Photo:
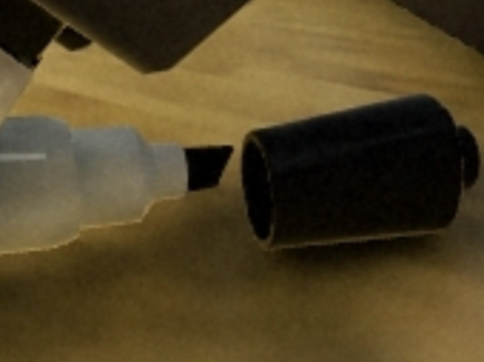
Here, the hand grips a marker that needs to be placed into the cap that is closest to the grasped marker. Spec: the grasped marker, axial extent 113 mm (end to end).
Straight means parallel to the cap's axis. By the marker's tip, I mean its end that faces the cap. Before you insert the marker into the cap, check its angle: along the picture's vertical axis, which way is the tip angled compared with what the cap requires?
Down

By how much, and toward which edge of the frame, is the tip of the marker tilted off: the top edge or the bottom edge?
4° toward the bottom edge

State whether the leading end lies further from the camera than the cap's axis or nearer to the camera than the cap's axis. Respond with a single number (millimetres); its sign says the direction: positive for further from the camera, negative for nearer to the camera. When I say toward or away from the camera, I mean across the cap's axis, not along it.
-1

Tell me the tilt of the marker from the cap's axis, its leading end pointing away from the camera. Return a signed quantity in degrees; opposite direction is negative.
3
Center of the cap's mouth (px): [256, 190]
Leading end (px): [232, 158]
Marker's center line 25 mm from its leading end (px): [35, 175]
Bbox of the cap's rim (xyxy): [242, 140, 272, 240]
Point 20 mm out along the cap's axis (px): [104, 215]
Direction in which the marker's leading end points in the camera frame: [0.98, -0.11, 0.17]
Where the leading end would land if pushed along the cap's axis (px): [253, 155]
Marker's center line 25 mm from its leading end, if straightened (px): [37, 189]
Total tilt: 5 degrees
